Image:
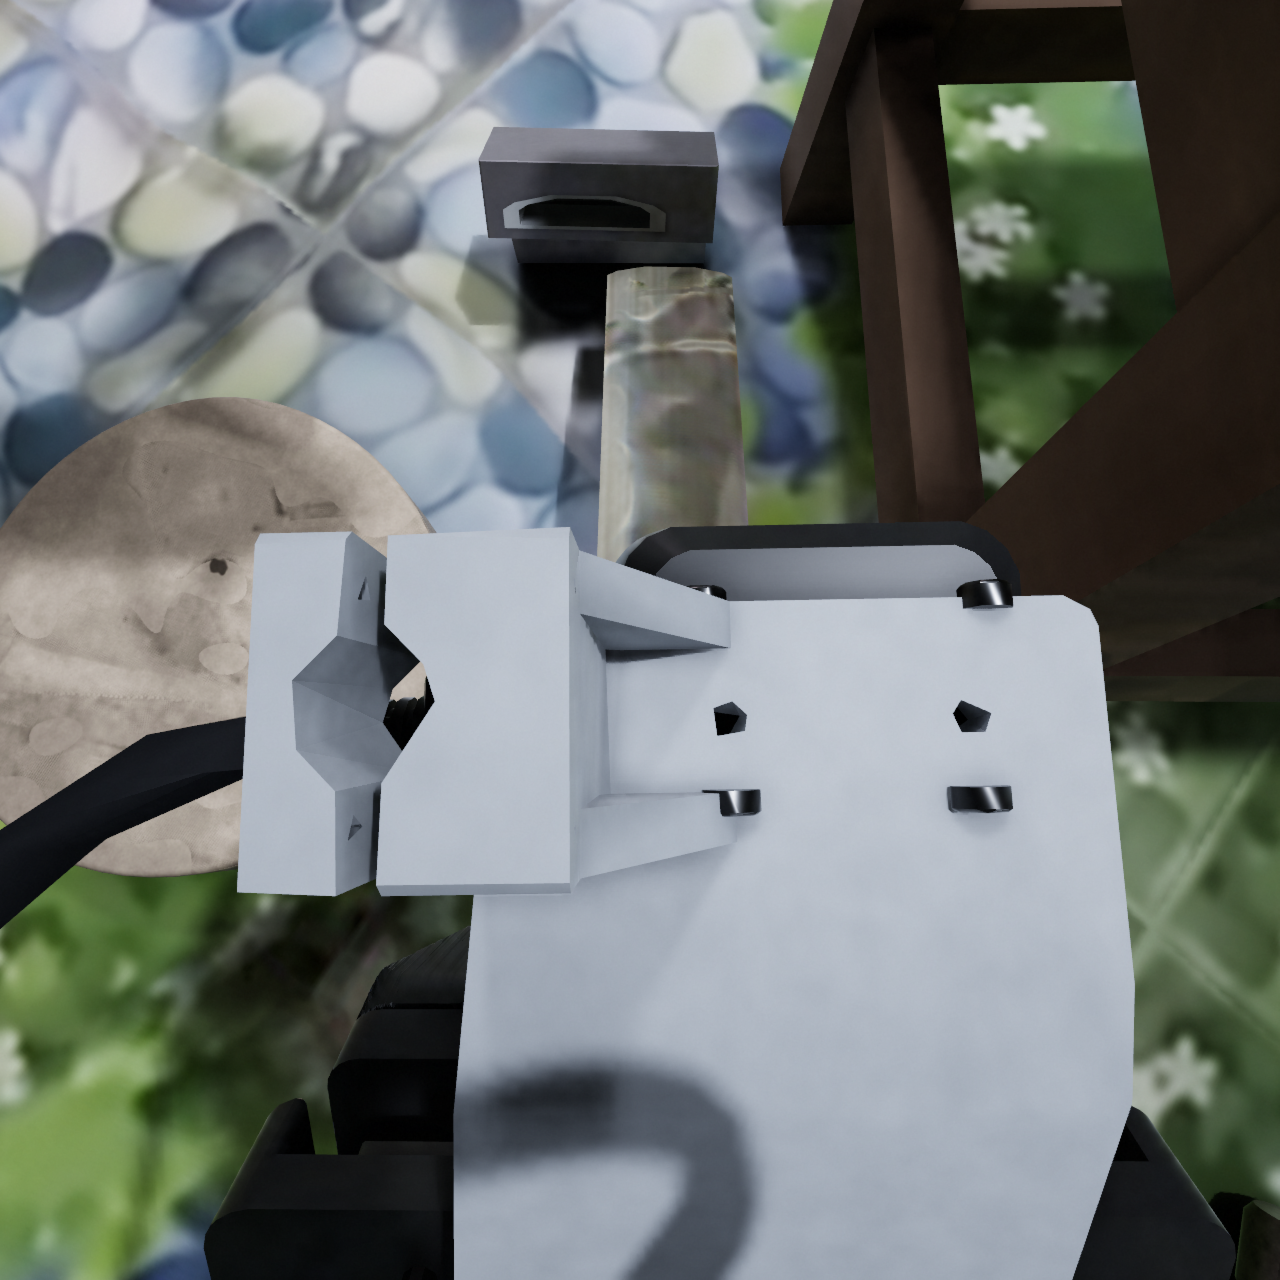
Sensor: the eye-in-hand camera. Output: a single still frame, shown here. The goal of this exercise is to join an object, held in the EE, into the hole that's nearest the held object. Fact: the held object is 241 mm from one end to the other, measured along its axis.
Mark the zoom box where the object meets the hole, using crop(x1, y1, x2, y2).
crop(520, 90, 1070, 640)
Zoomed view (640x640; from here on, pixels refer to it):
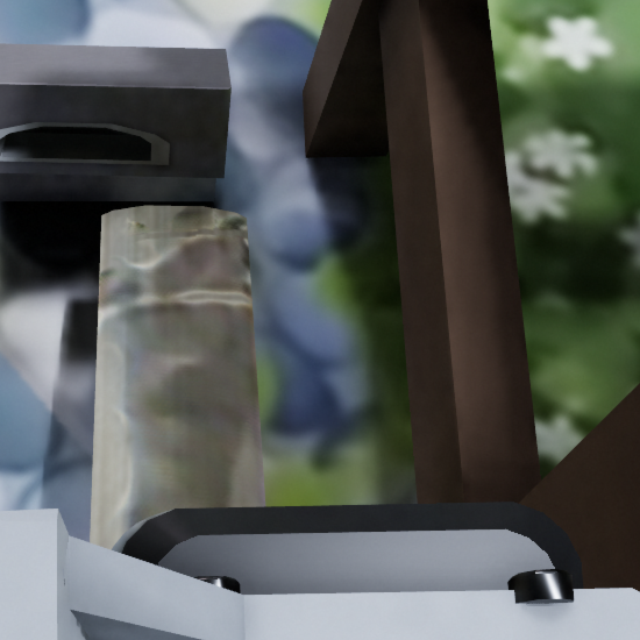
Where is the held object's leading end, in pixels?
(174, 217)
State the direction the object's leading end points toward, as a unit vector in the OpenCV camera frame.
[0.01, -0.88, 0.48]
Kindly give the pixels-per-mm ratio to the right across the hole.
3.3
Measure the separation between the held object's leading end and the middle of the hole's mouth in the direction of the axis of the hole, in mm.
6 mm
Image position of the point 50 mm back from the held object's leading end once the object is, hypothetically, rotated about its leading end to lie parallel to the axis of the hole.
(175, 294)
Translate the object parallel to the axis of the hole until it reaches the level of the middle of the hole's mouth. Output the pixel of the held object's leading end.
(174, 210)
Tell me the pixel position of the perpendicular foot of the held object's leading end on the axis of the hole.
(73, 150)
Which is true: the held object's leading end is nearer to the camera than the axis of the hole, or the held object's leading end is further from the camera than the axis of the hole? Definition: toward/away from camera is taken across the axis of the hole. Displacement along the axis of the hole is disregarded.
Further
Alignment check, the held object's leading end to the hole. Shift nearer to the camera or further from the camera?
Nearer
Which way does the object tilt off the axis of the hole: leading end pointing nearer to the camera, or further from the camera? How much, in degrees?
Nearer, 13°
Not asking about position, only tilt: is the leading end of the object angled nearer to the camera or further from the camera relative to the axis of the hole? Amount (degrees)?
Nearer, 13°
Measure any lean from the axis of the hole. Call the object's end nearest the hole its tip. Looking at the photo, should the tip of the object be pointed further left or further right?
It should be pointed further right.
